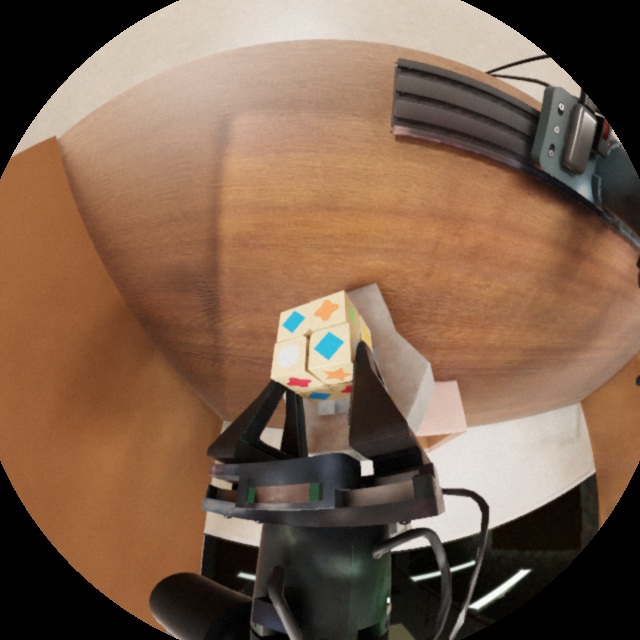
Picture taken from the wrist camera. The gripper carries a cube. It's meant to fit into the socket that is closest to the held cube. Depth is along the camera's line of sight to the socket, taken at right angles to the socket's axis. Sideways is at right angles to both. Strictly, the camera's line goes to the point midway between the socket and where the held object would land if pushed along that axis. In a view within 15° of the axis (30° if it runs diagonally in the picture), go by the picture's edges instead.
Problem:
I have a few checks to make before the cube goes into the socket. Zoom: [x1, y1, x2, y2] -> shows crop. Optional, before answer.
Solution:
[260, 300, 430, 470]
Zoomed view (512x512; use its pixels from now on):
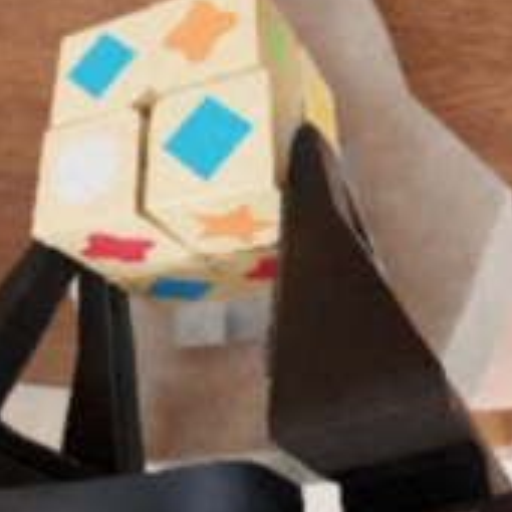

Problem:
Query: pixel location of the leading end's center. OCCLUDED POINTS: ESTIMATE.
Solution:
[247, 201]

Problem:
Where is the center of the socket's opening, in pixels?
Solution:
[265, 245]

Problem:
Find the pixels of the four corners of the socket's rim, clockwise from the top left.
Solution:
[185, 182], [351, 141], [365, 320], [173, 348]

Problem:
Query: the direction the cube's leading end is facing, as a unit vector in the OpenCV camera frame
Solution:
[0.47, 0.54, 0.70]

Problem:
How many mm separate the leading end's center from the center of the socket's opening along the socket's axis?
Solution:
20 mm

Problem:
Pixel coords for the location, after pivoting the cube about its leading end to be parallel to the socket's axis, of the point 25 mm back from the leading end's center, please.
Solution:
[201, 148]

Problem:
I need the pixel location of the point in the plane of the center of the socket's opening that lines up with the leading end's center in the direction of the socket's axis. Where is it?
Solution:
[277, 236]

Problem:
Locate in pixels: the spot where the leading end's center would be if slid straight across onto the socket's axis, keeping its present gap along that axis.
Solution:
[234, 211]

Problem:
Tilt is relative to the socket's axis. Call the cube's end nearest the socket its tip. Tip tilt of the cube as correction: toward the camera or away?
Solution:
As correction, the tip should be tilted 4.3° toward the camera.

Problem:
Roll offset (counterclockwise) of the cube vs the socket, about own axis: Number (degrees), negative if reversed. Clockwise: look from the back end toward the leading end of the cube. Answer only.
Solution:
0.5

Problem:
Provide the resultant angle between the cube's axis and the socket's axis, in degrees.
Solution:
5.0
